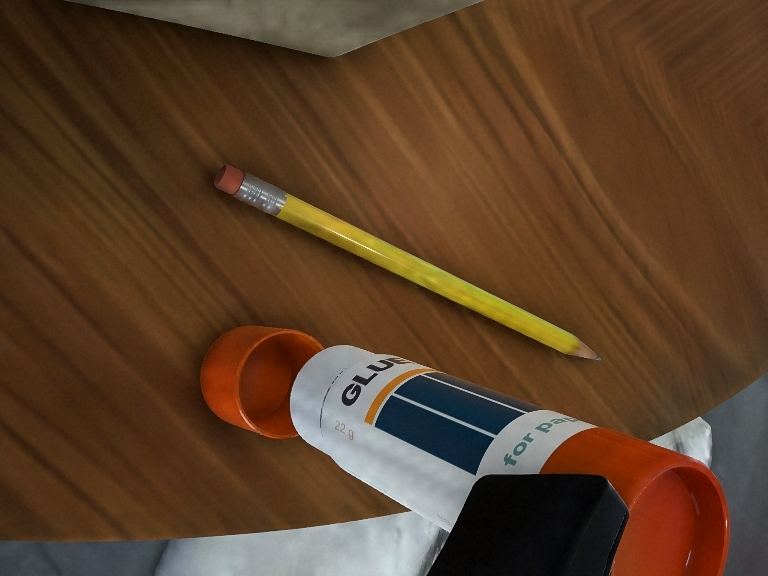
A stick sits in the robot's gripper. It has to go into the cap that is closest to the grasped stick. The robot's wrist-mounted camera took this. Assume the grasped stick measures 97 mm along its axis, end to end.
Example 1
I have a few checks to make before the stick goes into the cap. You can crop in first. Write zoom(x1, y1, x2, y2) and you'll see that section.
zoom(230, 156, 650, 576)
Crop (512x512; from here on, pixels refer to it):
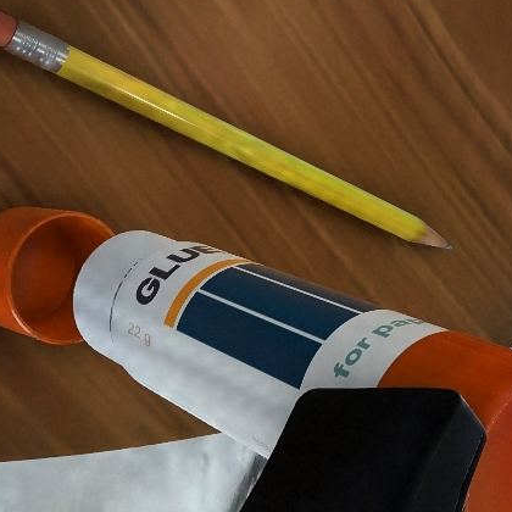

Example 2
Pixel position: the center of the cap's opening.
(68, 277)

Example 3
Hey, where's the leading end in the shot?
(124, 291)

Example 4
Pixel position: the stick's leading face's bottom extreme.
(109, 349)

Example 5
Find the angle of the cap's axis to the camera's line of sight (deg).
28.0

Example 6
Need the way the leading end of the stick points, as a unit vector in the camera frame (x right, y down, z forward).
[-0.54, -0.10, 0.84]

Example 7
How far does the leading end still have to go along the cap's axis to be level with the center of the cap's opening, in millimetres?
20 mm

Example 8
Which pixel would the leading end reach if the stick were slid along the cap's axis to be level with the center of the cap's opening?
(76, 281)

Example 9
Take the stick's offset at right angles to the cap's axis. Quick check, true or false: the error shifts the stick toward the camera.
False

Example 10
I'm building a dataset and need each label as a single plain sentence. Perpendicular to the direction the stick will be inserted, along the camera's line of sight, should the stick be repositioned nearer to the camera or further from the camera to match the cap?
It should be repositioned nearer to the camera.

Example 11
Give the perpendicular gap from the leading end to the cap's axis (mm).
2
